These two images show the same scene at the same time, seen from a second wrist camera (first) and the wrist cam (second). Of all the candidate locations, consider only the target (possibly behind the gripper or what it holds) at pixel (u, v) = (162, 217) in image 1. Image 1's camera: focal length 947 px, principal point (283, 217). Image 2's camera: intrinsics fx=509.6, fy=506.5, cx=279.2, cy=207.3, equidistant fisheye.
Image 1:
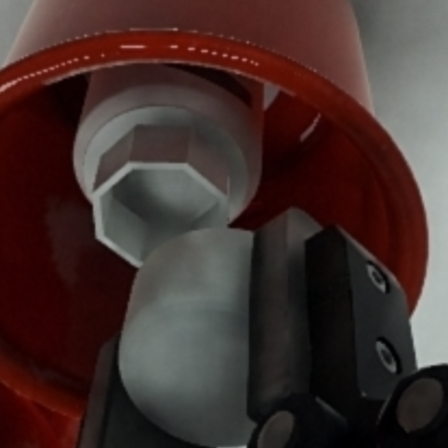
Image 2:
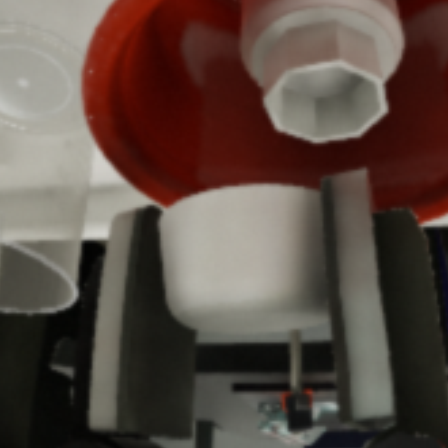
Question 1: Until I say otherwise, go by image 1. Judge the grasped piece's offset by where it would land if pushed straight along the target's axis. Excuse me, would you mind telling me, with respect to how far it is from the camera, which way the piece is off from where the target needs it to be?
Too near the camera

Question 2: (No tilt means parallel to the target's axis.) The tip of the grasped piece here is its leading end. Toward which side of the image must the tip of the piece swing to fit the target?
Left

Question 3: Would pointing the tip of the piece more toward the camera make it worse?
No

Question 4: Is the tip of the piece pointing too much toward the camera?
No

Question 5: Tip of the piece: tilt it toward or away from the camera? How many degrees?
Toward, 4°

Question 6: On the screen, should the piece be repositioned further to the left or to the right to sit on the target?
It should be repositioned further to the left.

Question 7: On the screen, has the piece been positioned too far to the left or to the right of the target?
It has been positioned too far to the right.
